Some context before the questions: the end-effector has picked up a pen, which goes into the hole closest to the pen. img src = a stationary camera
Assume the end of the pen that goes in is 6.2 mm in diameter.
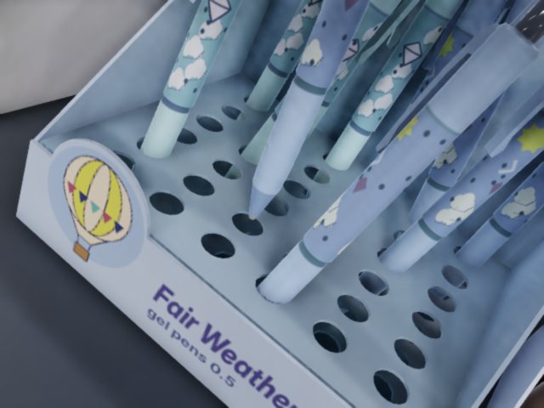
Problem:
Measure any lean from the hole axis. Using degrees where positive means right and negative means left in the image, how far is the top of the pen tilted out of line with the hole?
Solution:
-2°
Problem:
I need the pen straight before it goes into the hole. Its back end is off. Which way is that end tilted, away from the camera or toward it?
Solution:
Away from the camera.
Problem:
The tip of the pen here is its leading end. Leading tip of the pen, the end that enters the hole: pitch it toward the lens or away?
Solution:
Away
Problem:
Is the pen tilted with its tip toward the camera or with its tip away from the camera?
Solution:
It's tilted 3° with its tip toward the camera.
